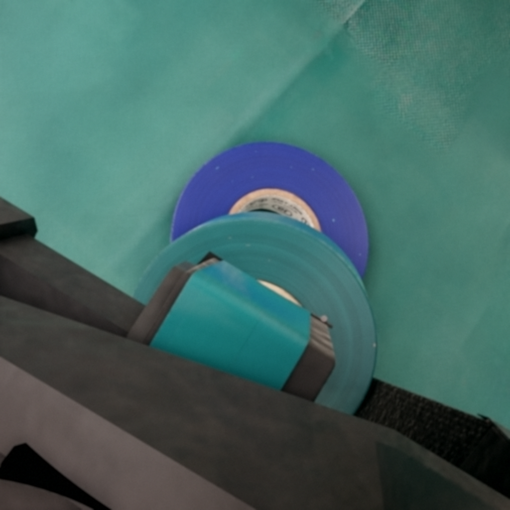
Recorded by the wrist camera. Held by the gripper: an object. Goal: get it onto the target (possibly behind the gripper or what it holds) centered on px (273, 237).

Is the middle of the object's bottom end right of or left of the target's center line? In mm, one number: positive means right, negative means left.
-10.8
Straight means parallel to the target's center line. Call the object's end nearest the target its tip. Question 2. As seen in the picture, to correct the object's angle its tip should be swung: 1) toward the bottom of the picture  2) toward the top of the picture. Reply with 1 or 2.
1
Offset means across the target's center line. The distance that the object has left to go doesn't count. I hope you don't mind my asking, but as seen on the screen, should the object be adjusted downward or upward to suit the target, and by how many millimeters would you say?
Upward, 32.8 mm
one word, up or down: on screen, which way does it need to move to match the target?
up
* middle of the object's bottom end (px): (256, 323)
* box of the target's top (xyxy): [172, 141, 368, 337]
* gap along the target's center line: 21.7 mm
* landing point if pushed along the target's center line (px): (244, 326)
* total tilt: 28 deg
